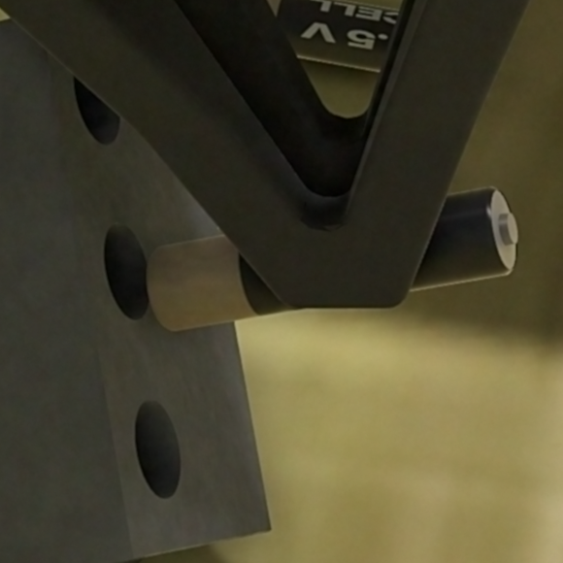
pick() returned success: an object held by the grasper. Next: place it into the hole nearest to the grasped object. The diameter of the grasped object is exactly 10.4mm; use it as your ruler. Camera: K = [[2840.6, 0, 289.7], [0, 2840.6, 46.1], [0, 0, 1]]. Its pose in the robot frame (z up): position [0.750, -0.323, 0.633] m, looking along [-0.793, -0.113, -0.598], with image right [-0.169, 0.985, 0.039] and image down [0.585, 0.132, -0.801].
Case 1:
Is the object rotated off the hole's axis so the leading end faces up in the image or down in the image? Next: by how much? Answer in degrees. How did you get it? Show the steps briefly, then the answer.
Leading end at (162, 289)
30 mm back along its center line: (395, 248)
If it were straight, that would be at (390, 239)
The difference has a component of 10.1 px down in the image
At about 8.54 px/mm, that's 10.1 / 8.54 = 1.2 mm
Its tail end leans asin(1.2 / 30) = 2° that way, so its leading end points up in the image
Answer: 2° up

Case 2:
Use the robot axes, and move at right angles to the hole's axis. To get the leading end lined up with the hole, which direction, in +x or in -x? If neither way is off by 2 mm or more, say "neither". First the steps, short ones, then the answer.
Move down in the image ≈ -3.0 mm, along [0.59, 0.35, -0.73]
Move away from the camera ≈ -1.9 mm, along [-0.81, 0.25, -0.53]
x: -3.0 × 0.59 + -1.9 × -0.81 = -0.2 mm
Answer: neither

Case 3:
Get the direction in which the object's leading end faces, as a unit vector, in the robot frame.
[0.01, -0.92, -0.38]

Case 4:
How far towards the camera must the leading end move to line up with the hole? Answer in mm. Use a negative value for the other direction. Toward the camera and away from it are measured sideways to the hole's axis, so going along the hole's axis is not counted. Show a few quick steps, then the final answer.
Leading end at (162, 289), hole at (127, 271)
Gap along the axis ≈ 3.2 mm
Pushed straight in, it lands at (139, 294)
Its miss has a component of 6.7 px away from the camera
Scale that way ≈ 3.53 px/mm
Offset = 6.7 / 3.53 = 1.9 mm
Answer: +1.9

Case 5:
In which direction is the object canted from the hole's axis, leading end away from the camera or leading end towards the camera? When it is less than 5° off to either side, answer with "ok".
ok

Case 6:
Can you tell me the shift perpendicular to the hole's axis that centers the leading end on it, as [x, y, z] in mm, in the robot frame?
[-0.2, -1.5, 3.2]
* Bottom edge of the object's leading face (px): (170, 331)
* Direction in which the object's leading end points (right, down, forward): [-0.93, 0.19, 0.33]
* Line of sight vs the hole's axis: 65°
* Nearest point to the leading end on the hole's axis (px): (150, 266)
